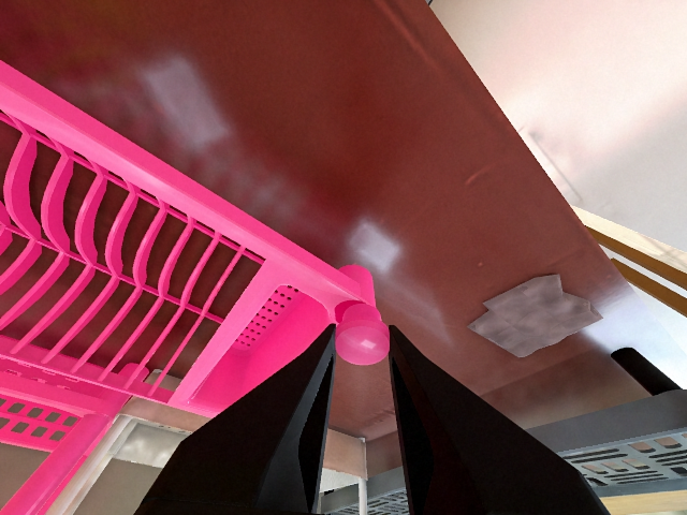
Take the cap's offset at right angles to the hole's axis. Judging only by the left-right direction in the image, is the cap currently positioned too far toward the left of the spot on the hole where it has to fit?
No

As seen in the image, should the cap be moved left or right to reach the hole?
Left

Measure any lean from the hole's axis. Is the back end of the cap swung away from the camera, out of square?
No
